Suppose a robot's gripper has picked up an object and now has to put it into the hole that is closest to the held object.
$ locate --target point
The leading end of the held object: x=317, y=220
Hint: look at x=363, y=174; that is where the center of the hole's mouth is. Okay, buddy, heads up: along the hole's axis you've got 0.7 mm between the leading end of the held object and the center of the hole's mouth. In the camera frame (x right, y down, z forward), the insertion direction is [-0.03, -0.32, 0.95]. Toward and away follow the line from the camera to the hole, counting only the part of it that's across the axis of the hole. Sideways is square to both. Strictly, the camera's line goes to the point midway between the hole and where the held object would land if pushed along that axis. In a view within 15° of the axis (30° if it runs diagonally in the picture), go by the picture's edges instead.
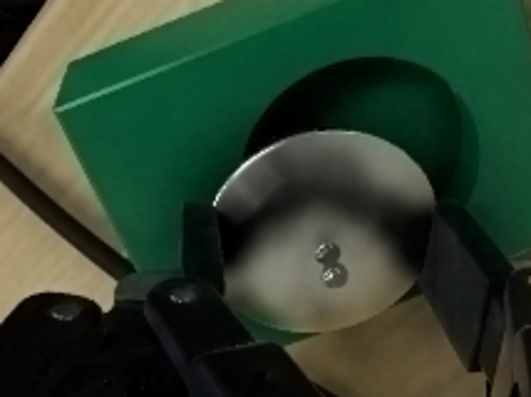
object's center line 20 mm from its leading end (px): x=333, y=270
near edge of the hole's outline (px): x=321, y=67
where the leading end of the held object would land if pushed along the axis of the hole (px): x=317, y=219
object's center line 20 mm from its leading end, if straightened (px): x=334, y=270

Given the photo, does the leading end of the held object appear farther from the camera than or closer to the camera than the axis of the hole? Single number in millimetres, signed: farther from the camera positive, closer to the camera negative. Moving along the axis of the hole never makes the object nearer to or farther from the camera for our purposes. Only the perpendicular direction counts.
6

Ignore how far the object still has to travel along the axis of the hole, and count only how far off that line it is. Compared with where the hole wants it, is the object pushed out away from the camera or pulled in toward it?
Pushed out
